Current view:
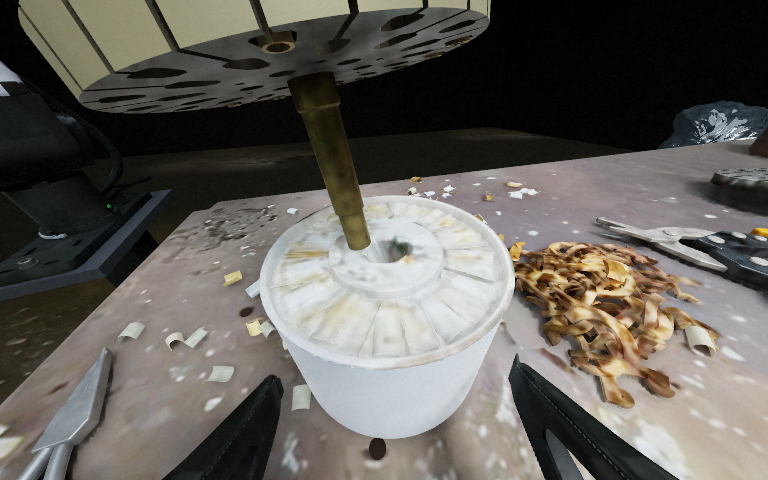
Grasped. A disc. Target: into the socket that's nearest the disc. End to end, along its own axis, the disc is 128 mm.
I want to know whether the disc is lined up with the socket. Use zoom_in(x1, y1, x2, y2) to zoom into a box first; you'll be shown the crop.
zoom_in(270, 150, 430, 310)
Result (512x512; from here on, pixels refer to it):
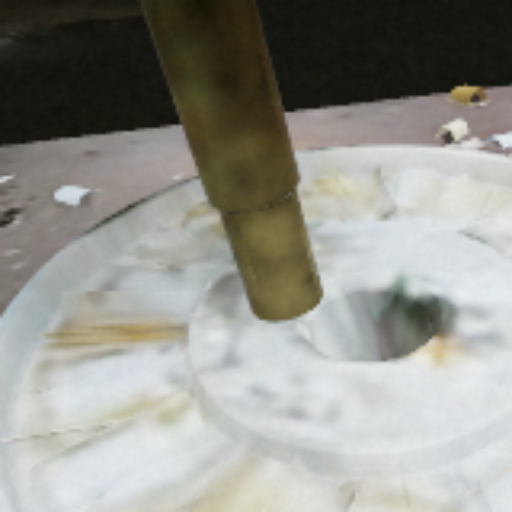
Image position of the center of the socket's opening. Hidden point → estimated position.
(369, 313)
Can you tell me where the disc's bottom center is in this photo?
(287, 301)
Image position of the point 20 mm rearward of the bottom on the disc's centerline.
(257, 199)
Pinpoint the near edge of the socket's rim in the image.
(376, 360)
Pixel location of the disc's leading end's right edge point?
(324, 293)
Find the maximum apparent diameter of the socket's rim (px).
141
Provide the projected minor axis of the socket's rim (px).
88
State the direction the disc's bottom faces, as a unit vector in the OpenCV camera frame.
[0.19, 0.83, 0.52]
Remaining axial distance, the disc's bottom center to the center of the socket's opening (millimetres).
3.2 mm
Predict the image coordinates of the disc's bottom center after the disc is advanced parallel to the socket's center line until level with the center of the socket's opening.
(289, 315)
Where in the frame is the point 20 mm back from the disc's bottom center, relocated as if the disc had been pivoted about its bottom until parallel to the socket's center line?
(274, 202)
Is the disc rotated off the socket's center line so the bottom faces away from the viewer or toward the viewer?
Toward
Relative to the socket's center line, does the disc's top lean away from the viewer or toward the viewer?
Away
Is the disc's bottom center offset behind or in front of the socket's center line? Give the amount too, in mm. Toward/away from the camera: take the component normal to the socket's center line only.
1.4 mm behind
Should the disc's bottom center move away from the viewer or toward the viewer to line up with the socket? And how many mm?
1.4 mm toward
